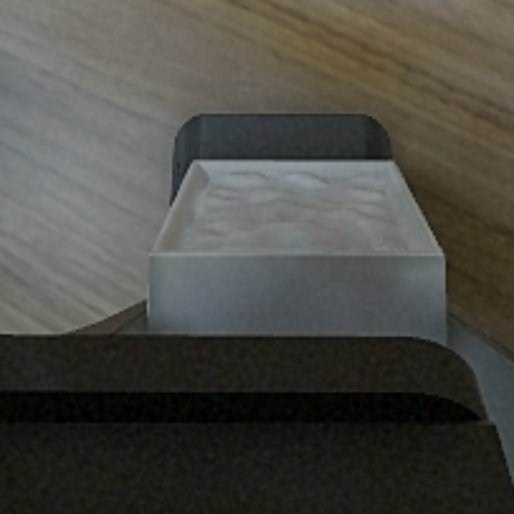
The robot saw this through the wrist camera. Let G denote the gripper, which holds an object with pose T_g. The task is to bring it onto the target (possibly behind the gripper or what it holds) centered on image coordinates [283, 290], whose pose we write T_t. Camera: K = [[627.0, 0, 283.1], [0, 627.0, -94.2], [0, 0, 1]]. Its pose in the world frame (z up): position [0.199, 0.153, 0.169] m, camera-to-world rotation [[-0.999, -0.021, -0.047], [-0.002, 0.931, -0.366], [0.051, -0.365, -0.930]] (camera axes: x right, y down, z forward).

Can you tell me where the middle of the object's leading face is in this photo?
[293, 266]

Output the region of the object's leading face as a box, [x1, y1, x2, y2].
[188, 159, 397, 375]

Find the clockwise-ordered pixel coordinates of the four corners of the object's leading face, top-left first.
[191, 159], [395, 160], [397, 375], [188, 374]

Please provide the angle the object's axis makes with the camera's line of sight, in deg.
25

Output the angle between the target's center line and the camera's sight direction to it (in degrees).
10

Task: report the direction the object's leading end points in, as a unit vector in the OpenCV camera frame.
[0.00, 0.08, 1.00]

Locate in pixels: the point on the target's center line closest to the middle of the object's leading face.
[285, 298]

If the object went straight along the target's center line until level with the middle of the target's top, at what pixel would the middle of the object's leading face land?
[290, 260]

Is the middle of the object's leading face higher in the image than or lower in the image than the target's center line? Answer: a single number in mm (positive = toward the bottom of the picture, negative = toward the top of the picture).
-7.2

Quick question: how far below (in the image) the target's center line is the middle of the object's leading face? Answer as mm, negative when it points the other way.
-7.2

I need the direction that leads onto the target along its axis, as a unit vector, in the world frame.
[0.00, 0.00, -1.00]

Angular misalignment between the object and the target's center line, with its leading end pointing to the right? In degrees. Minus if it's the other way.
3

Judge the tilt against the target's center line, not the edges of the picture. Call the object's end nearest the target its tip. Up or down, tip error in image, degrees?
Up 17°

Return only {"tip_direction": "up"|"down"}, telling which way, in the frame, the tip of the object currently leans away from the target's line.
{"tip_direction": "up"}

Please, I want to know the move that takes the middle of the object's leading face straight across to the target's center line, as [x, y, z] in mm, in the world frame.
[1.9, 7.2, 0.0]

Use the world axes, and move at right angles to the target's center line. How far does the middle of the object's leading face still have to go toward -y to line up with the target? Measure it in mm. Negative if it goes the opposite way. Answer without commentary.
-7.2

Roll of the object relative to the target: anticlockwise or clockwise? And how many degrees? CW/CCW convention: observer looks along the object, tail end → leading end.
0°

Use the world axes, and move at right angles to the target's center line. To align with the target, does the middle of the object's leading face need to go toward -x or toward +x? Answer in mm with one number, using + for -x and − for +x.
-1.9

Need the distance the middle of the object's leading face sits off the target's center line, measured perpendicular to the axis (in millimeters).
7.4
